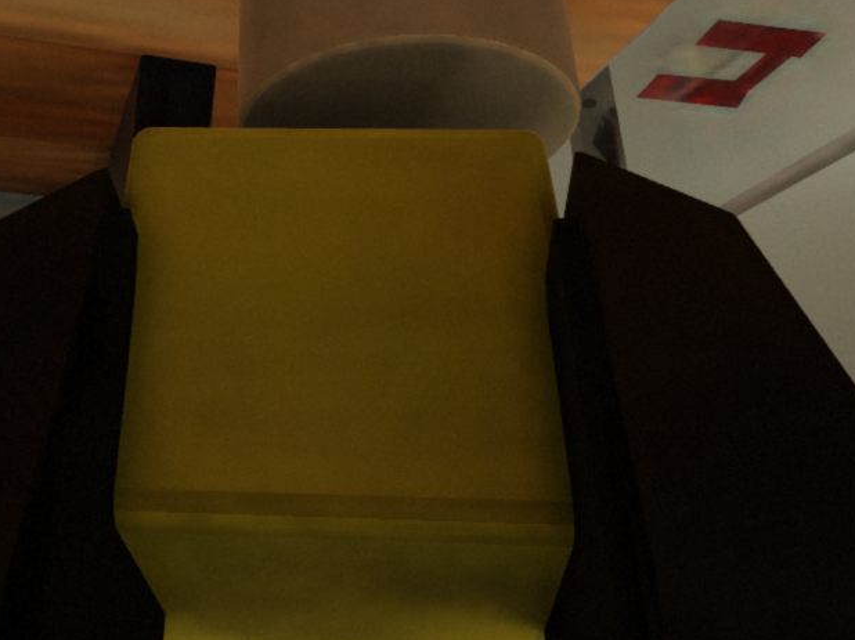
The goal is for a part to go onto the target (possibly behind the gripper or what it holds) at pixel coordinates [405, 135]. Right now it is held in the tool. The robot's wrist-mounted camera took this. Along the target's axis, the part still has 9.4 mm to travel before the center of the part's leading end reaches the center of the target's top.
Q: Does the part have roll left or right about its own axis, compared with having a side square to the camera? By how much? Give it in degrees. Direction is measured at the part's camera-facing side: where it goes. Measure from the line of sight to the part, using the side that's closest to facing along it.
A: 2° right

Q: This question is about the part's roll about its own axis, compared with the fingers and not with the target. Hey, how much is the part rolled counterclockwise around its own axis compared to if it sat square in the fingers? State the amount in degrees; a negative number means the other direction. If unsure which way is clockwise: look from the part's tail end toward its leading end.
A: -5

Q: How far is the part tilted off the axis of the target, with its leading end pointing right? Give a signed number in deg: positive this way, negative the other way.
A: 0

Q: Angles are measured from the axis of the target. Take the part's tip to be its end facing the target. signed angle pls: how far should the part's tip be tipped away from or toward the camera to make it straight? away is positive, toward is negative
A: -12°

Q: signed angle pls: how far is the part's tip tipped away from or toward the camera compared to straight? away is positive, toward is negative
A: +12°

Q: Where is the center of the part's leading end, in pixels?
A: [330, 241]

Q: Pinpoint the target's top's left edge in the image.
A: [237, 143]

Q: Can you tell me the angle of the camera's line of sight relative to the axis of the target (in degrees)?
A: 61

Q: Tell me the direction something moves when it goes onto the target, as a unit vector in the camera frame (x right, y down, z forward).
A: [0.02, -0.88, 0.47]

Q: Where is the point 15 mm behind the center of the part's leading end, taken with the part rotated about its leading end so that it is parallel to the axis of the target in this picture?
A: [334, 426]

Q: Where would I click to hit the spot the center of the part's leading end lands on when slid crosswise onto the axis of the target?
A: [412, 237]

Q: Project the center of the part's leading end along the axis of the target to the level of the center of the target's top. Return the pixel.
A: [327, 140]
